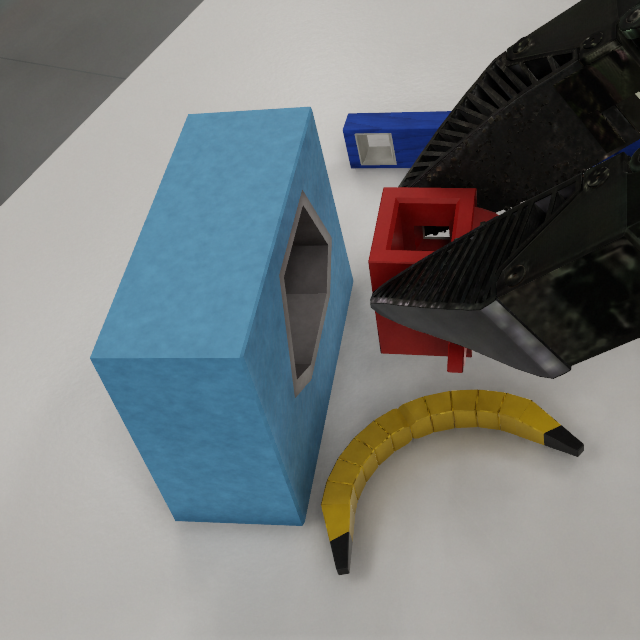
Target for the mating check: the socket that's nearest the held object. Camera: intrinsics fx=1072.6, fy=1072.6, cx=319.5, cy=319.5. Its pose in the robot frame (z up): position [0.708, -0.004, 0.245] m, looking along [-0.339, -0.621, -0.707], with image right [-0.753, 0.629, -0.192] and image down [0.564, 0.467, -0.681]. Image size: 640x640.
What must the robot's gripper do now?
Tilt the held object's rear end 3° toward the top of the picture and 2° toward the viewer, pivoting on its leading end. Shift the held object 3.5 mm toward the bottom of the picture and 11.8 mm away from the viewer. Then guide it straight in.
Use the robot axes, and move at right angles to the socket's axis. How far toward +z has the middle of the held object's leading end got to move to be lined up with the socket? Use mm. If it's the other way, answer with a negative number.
-10.8
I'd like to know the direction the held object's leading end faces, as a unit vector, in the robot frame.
[0.64, -0.76, 0.06]
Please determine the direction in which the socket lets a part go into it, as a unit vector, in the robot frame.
[0.65, -0.76, 0.00]
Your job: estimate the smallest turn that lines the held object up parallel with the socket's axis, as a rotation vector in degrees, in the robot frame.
[3, 2, 0]
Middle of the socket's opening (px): (306, 285)
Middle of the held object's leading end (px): (381, 271)
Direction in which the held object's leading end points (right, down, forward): [-0.98, -0.04, 0.21]
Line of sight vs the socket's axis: 75°
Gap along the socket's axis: 23.7 mm
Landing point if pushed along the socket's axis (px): (294, 273)
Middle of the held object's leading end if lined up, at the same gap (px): (390, 284)
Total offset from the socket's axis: 12.3 mm
